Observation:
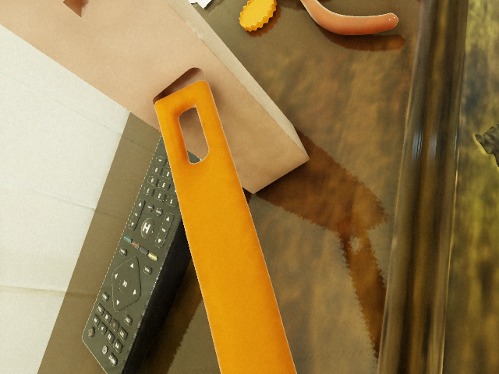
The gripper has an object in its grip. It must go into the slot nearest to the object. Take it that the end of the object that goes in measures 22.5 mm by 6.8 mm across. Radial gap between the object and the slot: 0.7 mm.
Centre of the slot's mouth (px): [179, 89]
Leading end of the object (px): [180, 92]
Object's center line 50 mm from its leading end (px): [214, 212]
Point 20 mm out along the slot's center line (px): [187, 124]
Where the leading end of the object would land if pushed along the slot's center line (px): [179, 88]
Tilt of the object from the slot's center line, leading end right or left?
Left
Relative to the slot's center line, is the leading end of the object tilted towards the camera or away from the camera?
Towards
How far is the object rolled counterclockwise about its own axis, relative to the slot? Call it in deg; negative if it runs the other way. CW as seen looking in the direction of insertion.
-12.4
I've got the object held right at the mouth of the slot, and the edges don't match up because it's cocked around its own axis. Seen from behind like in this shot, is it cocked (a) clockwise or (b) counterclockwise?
a
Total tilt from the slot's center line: 11.6°
